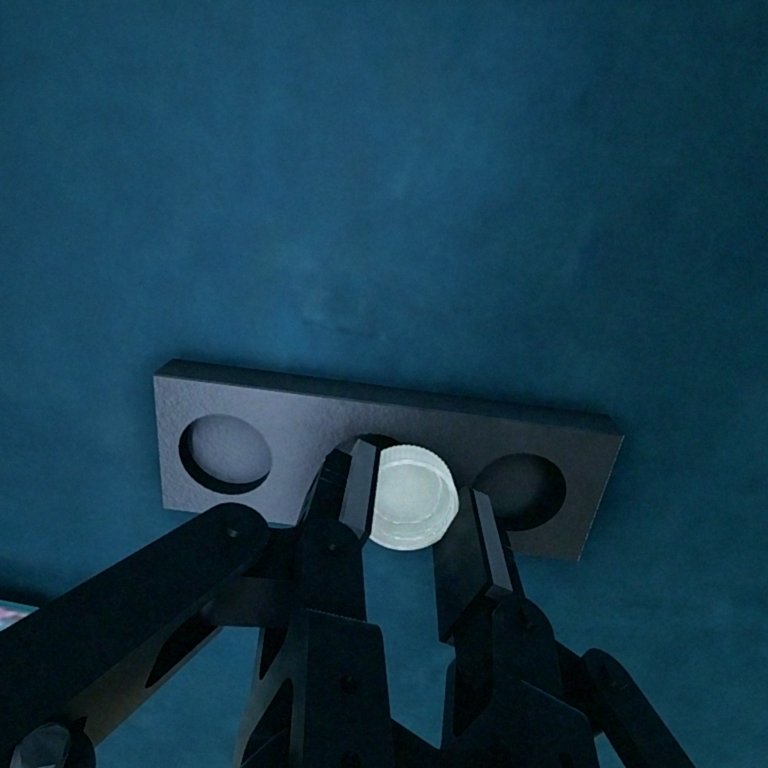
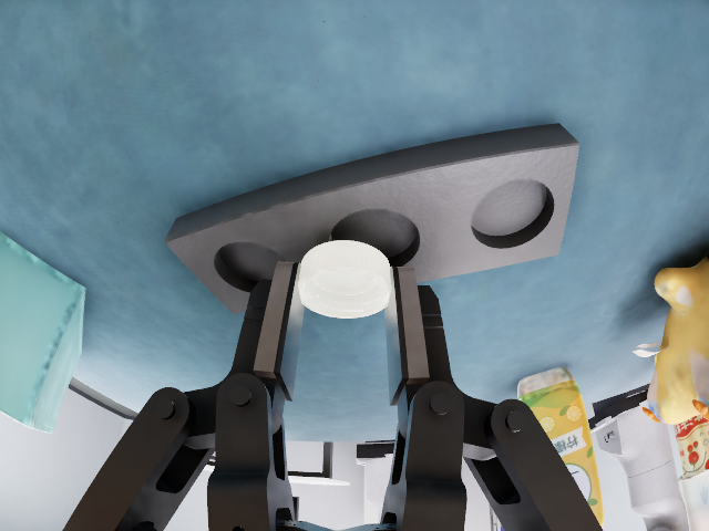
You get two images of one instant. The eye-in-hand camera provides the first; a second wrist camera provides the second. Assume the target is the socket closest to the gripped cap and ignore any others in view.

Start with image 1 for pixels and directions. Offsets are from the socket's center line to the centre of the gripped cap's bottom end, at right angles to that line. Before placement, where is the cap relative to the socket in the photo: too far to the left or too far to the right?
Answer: It's too far to the right.

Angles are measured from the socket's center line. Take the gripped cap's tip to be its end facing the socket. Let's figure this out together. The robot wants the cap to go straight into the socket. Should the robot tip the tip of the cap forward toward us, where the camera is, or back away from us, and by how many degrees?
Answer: Forward toward us, 4 degrees.

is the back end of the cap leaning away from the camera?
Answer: no

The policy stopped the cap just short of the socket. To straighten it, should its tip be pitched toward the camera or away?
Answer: Its tip should be pitched toward the camera.

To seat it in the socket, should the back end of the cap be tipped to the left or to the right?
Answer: left

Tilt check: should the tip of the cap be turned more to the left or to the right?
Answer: right

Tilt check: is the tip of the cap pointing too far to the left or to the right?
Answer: left

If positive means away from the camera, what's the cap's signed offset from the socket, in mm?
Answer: -1.0 mm

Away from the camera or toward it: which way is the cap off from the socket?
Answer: toward
